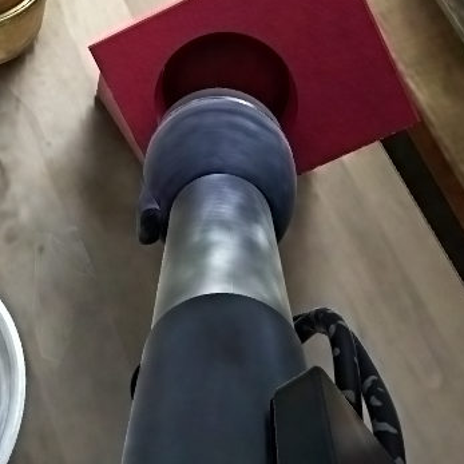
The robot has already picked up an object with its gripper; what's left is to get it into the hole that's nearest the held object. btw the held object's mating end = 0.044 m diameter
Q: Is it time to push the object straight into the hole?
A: No. Tilt the object's tail end 2 degrees toward the camera, pivoting on its leading end. Move the object 2 mm right and 13 mm toward the camera. Then push it straight in.
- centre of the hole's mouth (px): [225, 103]
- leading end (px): [219, 151]
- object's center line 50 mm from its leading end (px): [219, 229]
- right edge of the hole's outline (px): [298, 104]
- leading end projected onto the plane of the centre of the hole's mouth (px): [219, 142]
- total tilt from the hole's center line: 3 degrees
